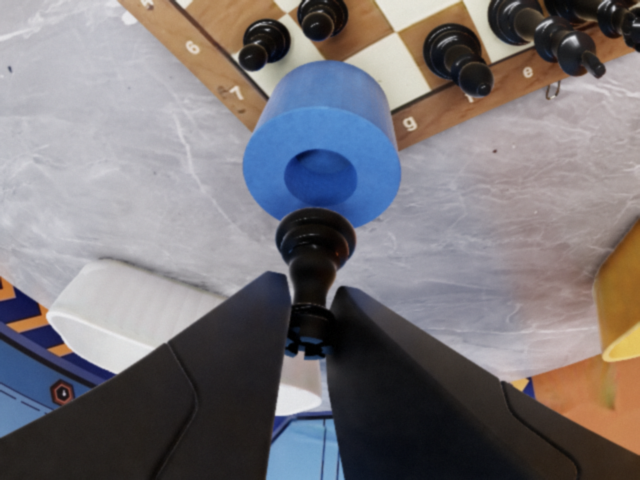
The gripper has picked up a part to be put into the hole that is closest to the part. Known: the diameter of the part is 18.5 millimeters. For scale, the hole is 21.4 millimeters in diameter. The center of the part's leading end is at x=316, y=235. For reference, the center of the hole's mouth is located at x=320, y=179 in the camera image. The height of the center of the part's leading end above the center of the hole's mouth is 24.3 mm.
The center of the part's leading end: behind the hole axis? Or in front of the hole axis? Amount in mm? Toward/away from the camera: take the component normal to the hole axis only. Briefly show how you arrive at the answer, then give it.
Leading end at x=316, y=235, hole at x=320, y=179
Gap along the axis ≈ 24.3 mm
Pushed straight in, it lands at x=323, y=171
Its miss has a component of 9.0 px toward the viewer
Scale that way ≈ 2.73 px/mm
Offset = 9.0 / 2.73 = 3.3 mm
Answer: in front, 3.3 mm
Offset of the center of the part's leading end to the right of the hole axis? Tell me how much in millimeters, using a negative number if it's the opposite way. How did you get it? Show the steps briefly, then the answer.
Leading end at x=316, y=235, hole at x=320, y=179
Gap along the axis ≈ 24.3 mm
Pushed straight in, it lands at x=323, y=171
Its miss has a component of 2.2 px to the right
Scale that way ≈ 3.5 px/mm
Offset = 2.2 / 3.5 = 0.6 mm
Answer: 0.6
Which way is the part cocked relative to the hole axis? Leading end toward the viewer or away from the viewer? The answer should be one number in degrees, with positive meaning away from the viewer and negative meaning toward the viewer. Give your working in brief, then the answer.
Leading end at x=316, y=235
20 mm back along its center line: x=308, y=310
If it were straight, that would be at x=307, y=312
The difference has a component of 2.2 px toward the viewer
At about 2.4 px/mm, that's 2.2 / 2.4 = 0.9 mm
Its tail end leans asin(0.9 / 20) = 3° that way, so its leading end points away from the viewer
Answer: 3
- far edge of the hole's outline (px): x=317, y=206
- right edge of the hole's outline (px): x=357, y=184
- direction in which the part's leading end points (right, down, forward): [0.07, -0.73, 0.68]
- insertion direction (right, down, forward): [0.08, -0.76, 0.65]
